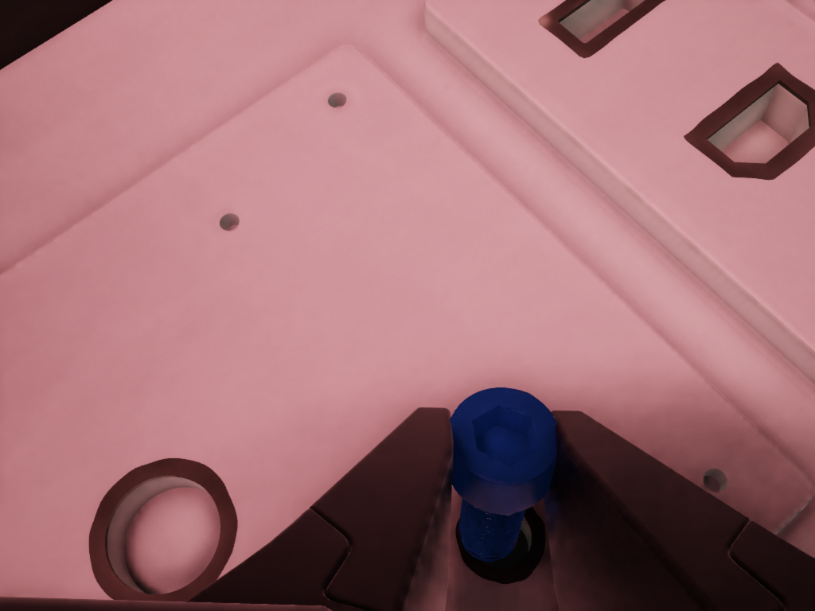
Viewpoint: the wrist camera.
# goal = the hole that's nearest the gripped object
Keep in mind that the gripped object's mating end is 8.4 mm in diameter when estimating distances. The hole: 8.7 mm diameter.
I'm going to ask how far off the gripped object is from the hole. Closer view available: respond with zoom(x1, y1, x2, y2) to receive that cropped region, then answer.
zoom(370, 391, 590, 611)
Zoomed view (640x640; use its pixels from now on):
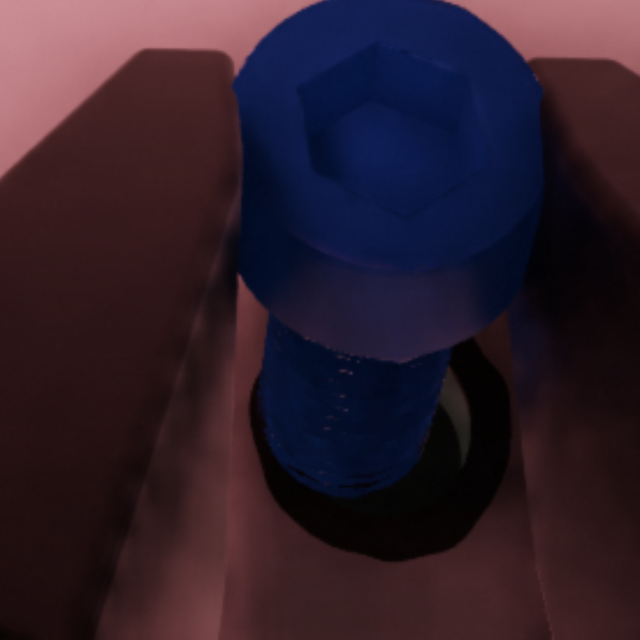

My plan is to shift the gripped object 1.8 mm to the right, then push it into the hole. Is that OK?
No. Swing the gripped object's rear end 4° to the left and 13° toward the bottom of the picture, pivoting on its bottom. Then make that move, and guide it straight in.

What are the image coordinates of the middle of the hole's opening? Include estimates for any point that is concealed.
[380, 423]

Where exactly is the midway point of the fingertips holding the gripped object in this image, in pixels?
[334, 170]

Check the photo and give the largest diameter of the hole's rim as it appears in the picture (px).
186 px

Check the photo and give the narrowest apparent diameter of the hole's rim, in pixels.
177 px

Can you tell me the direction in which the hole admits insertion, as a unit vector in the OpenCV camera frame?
[0.07, 0.41, 0.91]

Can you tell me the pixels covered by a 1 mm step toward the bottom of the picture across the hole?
20.8

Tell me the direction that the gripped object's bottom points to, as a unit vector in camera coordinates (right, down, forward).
[0.00, 0.61, 0.79]

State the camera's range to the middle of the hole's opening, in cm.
13.1 cm

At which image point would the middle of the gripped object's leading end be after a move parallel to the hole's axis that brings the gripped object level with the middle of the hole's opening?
[342, 422]
